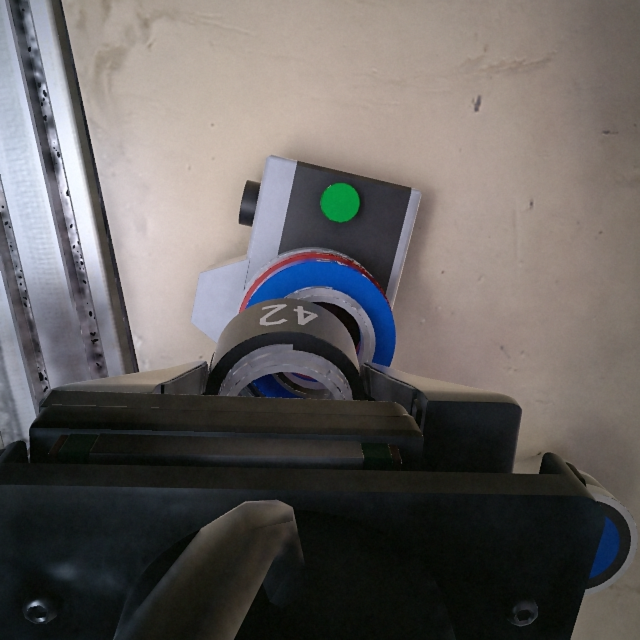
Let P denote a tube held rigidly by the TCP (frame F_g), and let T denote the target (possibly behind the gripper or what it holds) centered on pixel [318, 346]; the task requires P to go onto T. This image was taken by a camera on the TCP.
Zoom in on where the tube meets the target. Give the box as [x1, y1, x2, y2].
[110, 250, 390, 530]
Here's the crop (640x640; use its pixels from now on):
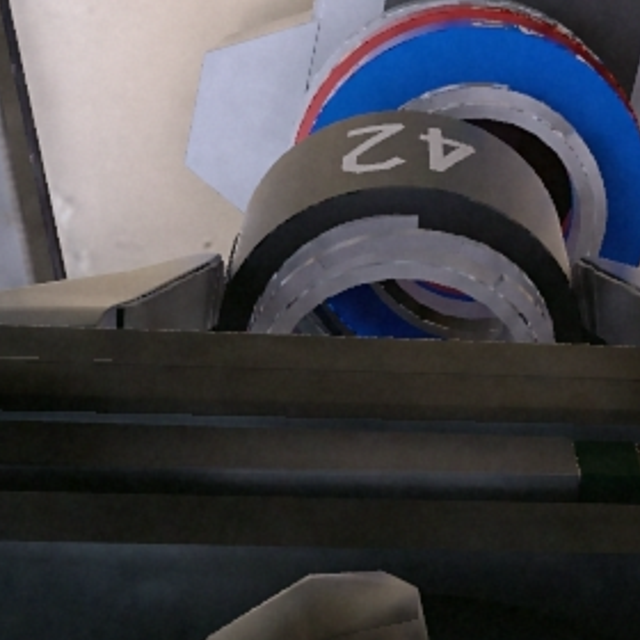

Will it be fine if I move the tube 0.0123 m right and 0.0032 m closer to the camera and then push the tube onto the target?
No. Swing the tube's back end 13° closer to the camera, pivoting on its leading end. Then make that move, and push it straight on.

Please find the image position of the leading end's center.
(401, 258)

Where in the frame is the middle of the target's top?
(477, 220)

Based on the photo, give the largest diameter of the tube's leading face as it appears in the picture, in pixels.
324 px

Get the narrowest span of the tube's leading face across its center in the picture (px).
282 px

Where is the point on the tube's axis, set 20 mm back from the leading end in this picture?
(401, 327)

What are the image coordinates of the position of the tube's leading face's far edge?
(413, 392)

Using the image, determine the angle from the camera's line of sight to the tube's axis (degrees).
29°

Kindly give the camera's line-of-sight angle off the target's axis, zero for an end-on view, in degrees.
15°

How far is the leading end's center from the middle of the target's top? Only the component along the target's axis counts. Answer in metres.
Hard to tell when looking along the axis: roughly 0.0020 to 0.0240 m. A look from the side would settle it.

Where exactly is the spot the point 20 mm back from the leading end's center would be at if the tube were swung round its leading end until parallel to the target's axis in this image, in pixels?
(400, 298)

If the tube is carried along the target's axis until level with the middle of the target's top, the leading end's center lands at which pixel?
(402, 245)
